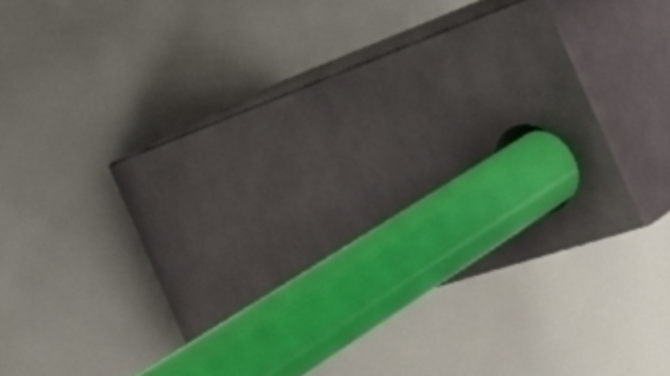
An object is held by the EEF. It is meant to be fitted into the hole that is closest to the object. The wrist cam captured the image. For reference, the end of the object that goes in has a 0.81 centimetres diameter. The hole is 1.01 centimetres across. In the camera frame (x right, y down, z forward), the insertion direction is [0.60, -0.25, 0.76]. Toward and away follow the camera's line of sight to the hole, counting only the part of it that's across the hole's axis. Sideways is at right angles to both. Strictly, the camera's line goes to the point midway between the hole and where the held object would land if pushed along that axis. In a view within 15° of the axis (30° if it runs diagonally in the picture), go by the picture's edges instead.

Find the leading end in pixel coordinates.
[548, 166]

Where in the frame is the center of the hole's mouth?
[533, 169]

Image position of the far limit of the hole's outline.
[503, 188]

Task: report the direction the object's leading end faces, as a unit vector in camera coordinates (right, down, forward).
[0.65, -0.31, 0.69]

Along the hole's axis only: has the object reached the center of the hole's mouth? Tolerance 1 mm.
Yes

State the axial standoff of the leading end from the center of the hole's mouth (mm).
0.6 mm

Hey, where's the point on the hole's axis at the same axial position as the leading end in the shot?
[530, 171]

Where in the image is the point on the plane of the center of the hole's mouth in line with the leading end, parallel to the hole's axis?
[551, 164]

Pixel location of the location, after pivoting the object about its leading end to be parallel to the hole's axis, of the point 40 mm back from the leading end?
[311, 312]

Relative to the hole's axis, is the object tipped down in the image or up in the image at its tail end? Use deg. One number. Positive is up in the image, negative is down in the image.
-1

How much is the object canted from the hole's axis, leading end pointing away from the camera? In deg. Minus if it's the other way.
-6

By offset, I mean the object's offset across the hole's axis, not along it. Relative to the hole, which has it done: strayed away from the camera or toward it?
toward

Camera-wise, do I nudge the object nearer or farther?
farther

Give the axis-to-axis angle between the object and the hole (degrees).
6°
